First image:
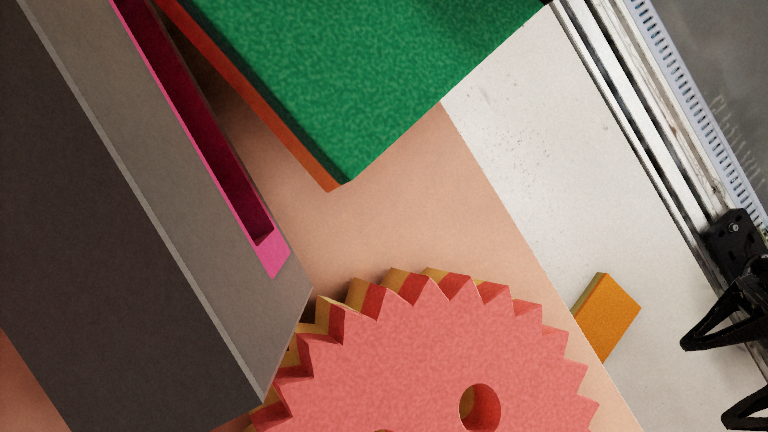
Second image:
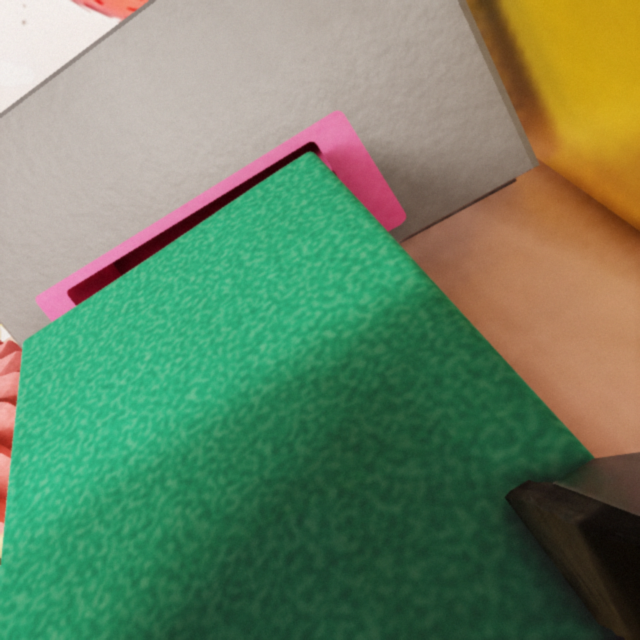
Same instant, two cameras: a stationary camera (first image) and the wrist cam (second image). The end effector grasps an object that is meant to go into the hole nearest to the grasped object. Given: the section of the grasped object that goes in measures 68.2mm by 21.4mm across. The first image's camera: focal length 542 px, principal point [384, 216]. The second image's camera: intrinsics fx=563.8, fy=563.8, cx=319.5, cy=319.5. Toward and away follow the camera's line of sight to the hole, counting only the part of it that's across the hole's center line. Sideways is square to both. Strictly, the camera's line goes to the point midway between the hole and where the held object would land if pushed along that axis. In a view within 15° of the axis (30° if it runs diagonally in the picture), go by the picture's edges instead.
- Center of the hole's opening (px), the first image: [194, 112]
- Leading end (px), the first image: [240, 82]
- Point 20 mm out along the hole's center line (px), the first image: [267, 71]
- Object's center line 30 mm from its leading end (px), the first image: [331, 14]
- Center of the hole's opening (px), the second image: [211, 261]
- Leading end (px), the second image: [198, 278]
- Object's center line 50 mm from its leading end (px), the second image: [260, 471]
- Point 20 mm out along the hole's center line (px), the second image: [185, 290]
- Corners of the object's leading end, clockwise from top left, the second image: [21, 338], [314, 141], [358, 223], [98, 394]
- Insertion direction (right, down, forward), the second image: [0.07, -0.37, 0.93]
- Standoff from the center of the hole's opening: 13.3 mm
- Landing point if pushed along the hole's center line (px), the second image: [214, 260]
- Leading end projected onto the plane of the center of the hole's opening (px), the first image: [192, 109]
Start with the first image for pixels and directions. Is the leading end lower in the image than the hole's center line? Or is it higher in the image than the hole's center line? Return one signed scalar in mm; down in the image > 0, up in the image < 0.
-0.8
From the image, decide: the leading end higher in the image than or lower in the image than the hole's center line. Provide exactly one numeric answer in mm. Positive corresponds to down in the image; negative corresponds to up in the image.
-0.8
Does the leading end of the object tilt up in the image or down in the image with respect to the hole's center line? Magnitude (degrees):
Down, 6.8 degrees
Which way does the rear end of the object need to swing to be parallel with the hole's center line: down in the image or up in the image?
Down
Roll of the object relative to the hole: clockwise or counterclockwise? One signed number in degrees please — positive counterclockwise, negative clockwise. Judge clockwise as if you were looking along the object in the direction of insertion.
-1.0
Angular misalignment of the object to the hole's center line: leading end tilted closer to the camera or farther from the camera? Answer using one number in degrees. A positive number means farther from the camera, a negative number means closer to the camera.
-27.5
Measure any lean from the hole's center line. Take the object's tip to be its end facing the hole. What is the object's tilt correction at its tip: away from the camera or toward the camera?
The tip needs 27.5° away from the camera.
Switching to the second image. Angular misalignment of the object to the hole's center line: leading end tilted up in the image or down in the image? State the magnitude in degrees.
Up, 15.3 degrees
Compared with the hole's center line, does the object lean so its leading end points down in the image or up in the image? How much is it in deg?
Up, 15.3 degrees
